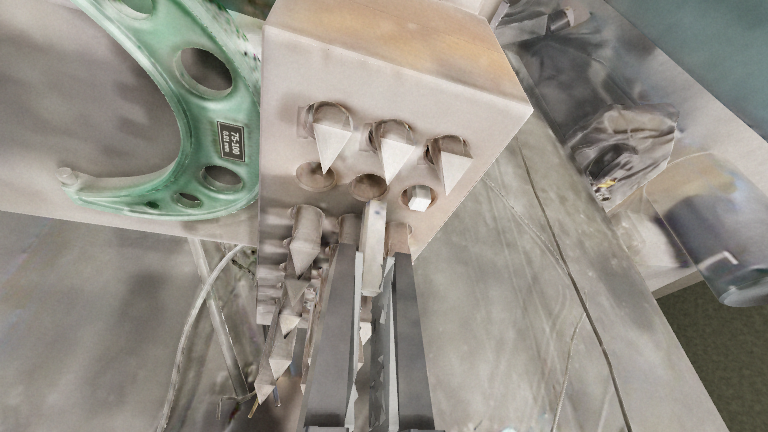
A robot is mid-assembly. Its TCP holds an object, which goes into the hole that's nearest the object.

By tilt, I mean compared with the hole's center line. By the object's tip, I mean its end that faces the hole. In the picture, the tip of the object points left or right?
right
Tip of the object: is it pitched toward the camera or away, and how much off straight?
Toward, 10°
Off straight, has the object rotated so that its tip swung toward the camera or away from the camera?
Toward the camera
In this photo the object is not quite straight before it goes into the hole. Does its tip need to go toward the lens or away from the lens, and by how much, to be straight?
Away from the lens, 10°
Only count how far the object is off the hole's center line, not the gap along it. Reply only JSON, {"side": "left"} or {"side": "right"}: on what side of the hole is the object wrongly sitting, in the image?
{"side": "right"}
